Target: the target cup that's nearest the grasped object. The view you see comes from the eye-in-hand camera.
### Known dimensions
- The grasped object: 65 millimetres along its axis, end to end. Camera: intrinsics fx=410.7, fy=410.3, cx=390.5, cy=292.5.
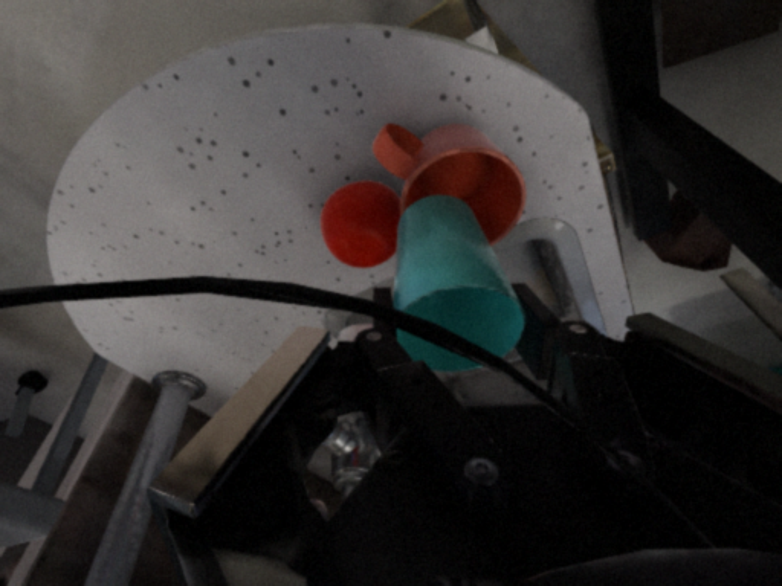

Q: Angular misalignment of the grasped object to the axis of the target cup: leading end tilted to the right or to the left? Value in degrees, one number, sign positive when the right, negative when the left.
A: -1
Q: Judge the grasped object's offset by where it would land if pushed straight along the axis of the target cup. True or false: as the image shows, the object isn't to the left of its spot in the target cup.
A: False
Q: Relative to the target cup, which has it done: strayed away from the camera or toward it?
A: away
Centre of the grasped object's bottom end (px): (436, 227)
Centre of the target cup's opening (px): (462, 207)
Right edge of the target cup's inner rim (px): (522, 193)
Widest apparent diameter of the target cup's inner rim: 119 px
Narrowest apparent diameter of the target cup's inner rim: 96 px
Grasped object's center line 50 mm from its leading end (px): (451, 303)
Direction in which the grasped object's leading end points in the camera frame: [-0.04, -0.70, 0.71]
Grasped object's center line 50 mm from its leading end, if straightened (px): (448, 303)
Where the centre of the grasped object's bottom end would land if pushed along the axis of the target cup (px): (435, 223)
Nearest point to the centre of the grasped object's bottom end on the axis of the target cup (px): (463, 211)
